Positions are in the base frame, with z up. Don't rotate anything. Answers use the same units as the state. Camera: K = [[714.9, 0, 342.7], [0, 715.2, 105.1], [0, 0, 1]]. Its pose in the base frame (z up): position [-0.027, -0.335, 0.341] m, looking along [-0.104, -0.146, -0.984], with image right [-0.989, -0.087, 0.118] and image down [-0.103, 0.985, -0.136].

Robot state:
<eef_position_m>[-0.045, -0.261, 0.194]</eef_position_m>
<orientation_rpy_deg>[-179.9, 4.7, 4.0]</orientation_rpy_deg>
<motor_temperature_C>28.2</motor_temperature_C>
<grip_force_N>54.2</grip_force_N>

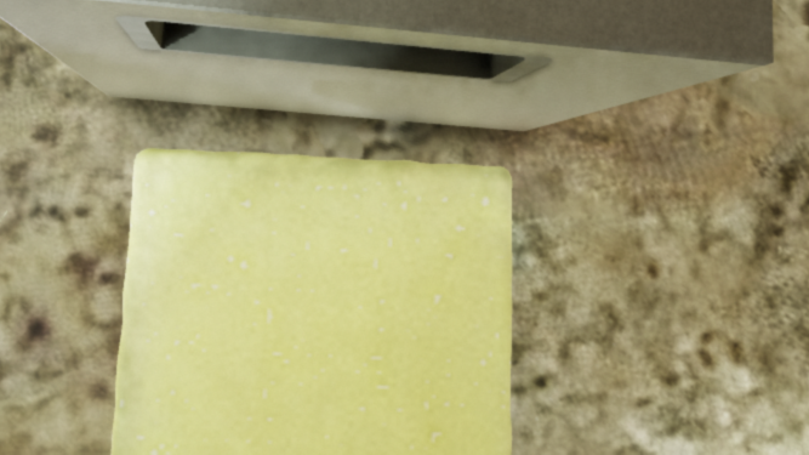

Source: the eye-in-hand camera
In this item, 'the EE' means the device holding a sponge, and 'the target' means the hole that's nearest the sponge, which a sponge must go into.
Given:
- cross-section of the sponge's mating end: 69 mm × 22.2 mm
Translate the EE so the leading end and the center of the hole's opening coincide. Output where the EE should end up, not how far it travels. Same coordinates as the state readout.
[-0.045, -0.282, 0.196]
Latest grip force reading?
54.2 N
